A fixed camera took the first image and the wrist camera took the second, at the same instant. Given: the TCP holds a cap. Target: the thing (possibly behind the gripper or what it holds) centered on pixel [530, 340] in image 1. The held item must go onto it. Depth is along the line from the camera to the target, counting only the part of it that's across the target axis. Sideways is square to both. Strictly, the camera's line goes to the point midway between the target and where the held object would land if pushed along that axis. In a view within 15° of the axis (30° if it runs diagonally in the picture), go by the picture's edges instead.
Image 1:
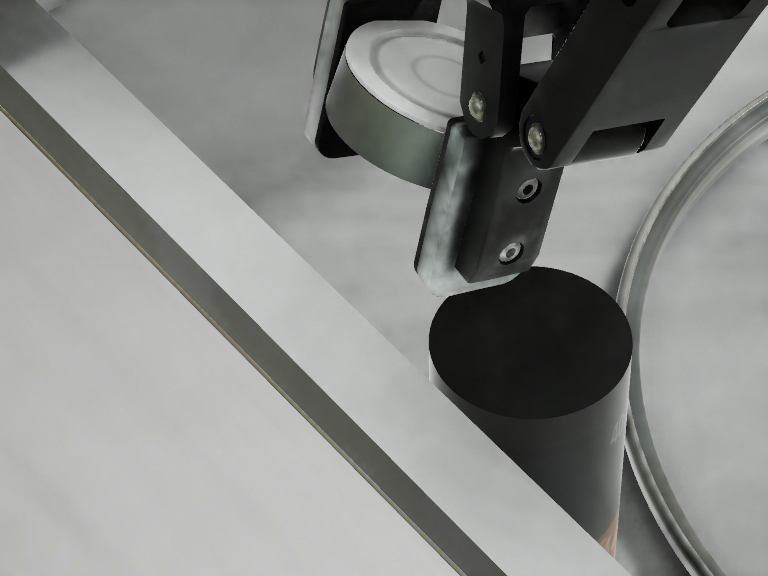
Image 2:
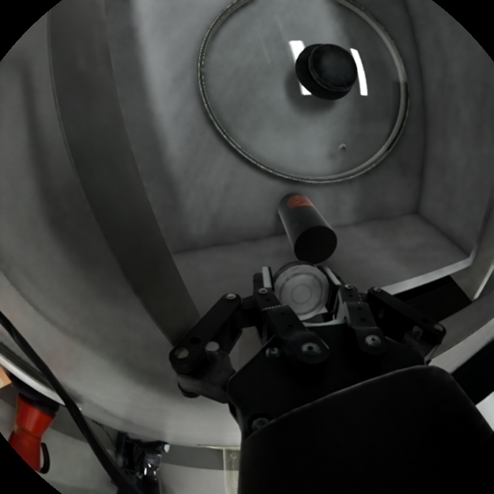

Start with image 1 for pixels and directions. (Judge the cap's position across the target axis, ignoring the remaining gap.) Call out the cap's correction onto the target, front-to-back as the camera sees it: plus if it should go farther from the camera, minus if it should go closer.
-16.9 mm

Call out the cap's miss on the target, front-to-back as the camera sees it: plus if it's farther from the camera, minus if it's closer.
+16.9 mm

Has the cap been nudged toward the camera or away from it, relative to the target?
Away from it

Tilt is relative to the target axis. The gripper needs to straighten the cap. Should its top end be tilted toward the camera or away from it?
toward

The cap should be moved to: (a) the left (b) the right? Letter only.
b

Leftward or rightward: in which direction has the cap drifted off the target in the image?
Leftward

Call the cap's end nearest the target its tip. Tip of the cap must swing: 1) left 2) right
2

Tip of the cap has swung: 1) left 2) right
1
